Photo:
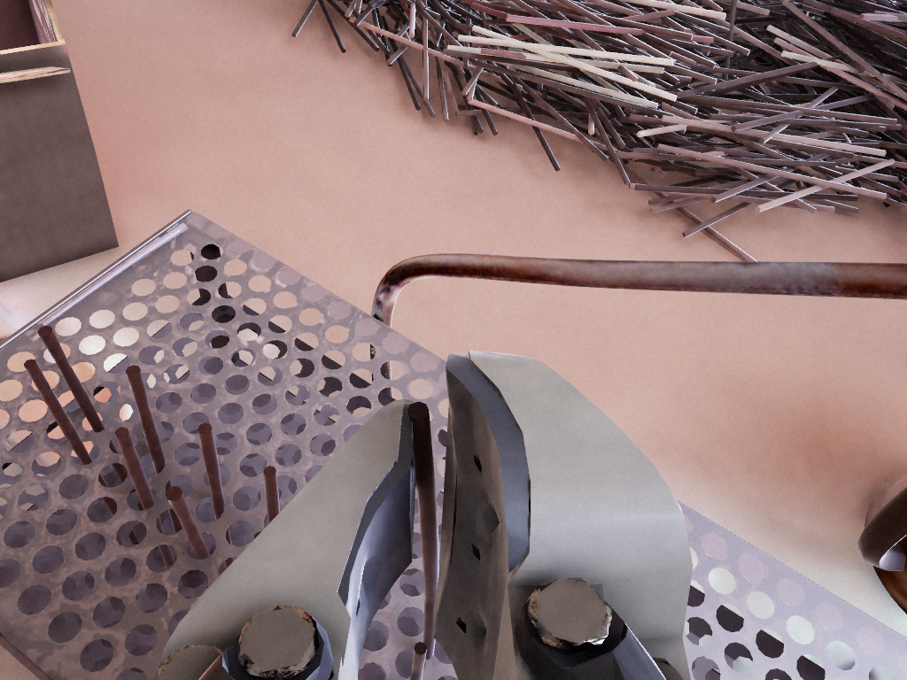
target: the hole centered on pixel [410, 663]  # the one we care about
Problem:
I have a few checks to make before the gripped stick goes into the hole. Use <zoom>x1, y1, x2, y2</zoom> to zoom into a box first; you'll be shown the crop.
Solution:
<zoom>370, 560, 490, 680</zoom>
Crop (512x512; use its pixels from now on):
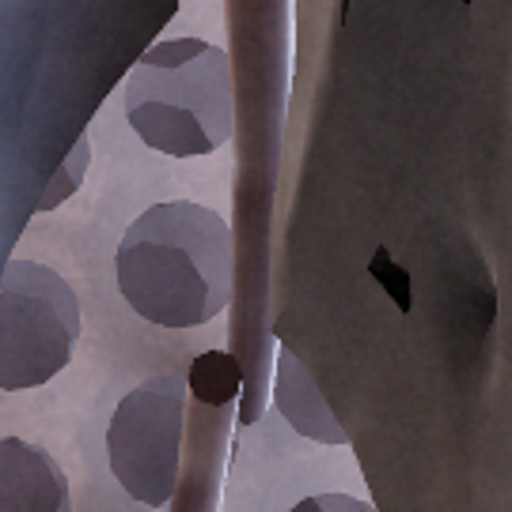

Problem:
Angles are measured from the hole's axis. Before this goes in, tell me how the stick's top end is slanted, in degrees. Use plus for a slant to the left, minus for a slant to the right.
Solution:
+5°

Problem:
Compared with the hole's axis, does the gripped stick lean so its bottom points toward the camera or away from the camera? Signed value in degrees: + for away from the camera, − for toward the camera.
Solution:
+1

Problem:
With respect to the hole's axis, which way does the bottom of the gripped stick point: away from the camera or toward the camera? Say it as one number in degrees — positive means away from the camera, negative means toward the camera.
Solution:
+1

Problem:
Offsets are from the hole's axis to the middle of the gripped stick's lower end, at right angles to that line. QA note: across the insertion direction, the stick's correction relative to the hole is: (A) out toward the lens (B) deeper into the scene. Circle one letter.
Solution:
A

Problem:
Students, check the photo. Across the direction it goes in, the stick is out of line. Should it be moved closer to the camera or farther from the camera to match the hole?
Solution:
Closer

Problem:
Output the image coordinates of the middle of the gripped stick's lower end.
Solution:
x=247, y=401

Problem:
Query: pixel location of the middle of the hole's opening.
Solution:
x=172, y=441

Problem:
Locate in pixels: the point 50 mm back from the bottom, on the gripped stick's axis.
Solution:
x=235, y=103

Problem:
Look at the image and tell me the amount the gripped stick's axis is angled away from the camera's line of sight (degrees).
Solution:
16°

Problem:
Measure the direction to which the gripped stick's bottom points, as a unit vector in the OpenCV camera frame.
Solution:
[-0.01, 0.61, 0.79]

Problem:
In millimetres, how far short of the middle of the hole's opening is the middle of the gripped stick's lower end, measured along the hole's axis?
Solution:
1.1 mm

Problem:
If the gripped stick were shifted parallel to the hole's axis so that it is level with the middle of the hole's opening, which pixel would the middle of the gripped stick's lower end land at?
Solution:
x=246, y=406
